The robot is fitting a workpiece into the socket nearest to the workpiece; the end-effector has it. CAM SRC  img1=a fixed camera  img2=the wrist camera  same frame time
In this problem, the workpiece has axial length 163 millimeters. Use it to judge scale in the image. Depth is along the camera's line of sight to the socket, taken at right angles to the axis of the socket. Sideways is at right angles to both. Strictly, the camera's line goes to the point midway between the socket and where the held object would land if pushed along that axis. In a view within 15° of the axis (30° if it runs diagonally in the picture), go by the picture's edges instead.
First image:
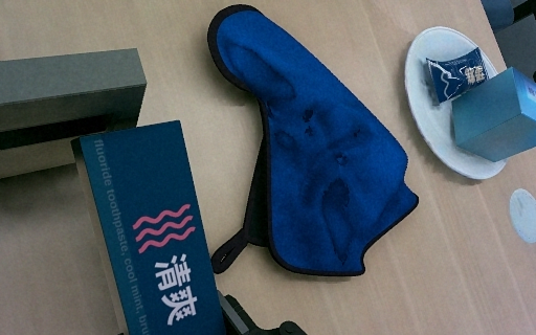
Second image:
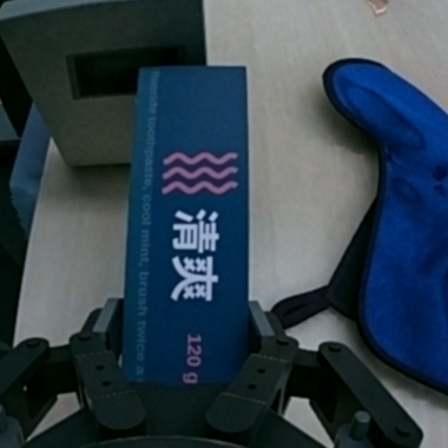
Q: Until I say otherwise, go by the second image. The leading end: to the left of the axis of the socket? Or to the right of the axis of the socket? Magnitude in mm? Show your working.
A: Leading end at [190, 80], socket at [125, 73]
Gap along the axis ≈ 4.5 mm
Pushed straight in, it lands at [190, 75]
Its miss has a component of 65.1 px right
Scale that way ≈ 1.93 px/mm
Offset = 65.1 / 1.93 = 33.7 mm
Answer: Right, 33.7 mm
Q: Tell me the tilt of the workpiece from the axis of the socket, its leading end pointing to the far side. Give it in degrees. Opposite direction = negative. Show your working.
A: Leading end at [190, 80]
50 mm back along its center line: [186, 168]
If it were straight, that would be at [186, 154]
The difference has a component of 15.5 px to the far side
At about 1.32 px/mm, that's 15.5 / 1.32 = 11.7 mm
Its tail end leans asin(11.7 / 50) = 14° that way, so its leading end points to the near side
Answer: -14
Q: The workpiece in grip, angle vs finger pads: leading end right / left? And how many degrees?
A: Right, 1 degree
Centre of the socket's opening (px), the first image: [54, 132]
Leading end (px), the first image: [125, 129]
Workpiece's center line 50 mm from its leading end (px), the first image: [145, 215]
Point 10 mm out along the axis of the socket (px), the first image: [59, 150]
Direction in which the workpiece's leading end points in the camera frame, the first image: [-0.19, -0.97, -0.13]
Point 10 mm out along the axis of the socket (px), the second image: [122, 85]
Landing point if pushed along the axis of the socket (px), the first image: [122, 122]
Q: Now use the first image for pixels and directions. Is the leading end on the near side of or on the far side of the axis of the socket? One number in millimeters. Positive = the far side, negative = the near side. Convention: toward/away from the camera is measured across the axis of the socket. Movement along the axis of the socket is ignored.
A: 5.0
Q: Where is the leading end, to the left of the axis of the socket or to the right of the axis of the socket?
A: Right
